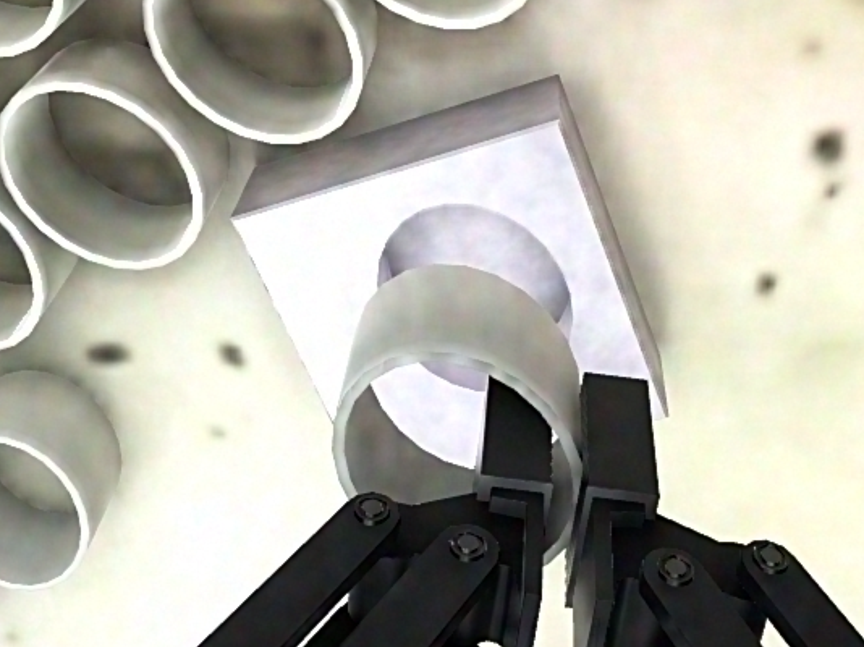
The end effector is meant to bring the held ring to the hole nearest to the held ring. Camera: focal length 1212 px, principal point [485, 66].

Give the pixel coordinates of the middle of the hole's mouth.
[475, 301]

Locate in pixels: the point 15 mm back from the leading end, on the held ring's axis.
[460, 455]

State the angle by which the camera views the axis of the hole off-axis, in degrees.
34 degrees

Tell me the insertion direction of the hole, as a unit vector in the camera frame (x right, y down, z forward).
[0.05, -0.39, 0.92]

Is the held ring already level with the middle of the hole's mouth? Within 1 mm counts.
no

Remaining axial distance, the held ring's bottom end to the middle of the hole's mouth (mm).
32 mm

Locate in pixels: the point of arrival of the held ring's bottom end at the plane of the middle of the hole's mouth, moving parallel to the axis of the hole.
[480, 243]

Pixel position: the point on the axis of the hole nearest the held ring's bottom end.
[461, 439]

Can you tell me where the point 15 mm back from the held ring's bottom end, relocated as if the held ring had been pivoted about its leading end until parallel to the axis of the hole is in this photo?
[460, 454]

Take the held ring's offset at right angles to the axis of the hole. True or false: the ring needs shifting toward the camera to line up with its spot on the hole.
False

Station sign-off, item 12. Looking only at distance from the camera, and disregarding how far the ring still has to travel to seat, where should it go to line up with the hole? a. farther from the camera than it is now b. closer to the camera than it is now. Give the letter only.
a

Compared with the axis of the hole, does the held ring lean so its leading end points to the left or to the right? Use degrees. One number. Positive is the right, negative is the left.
0
